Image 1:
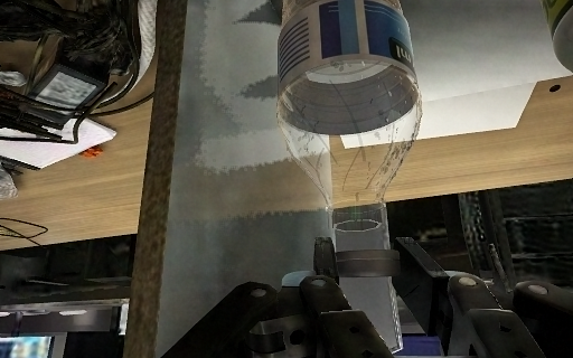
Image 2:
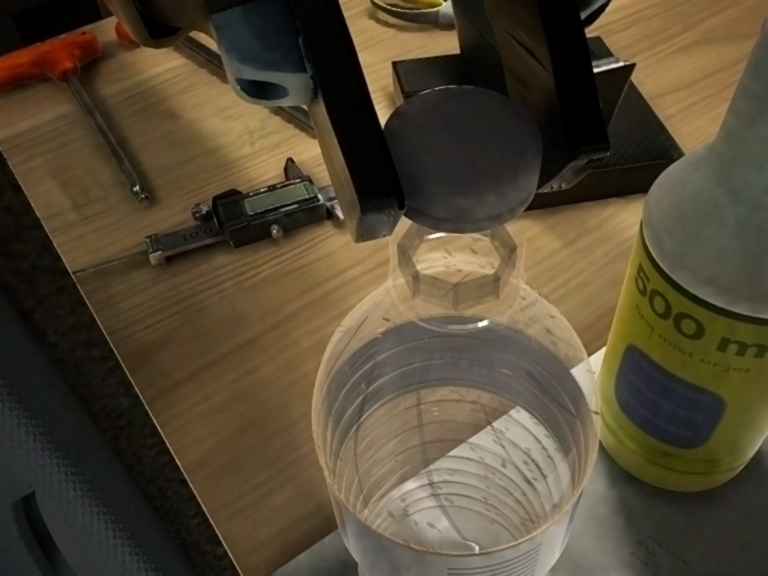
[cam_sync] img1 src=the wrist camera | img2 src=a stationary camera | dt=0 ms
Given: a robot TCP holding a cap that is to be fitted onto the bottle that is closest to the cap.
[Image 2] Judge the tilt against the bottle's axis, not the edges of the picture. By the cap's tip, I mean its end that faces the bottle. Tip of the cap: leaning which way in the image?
Left
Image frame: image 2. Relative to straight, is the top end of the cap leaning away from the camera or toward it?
It leans 6 degrees toward the camera.
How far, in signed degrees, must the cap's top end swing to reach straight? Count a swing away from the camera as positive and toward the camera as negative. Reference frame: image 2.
+6°
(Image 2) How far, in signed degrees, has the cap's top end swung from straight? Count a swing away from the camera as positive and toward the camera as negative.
-6°
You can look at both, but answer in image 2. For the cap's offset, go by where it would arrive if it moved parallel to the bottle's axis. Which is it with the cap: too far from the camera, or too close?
Too far from the camera, 5 mm.
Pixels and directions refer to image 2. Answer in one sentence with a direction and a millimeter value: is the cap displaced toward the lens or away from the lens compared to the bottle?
It is displaced 5 mm away from the lens.
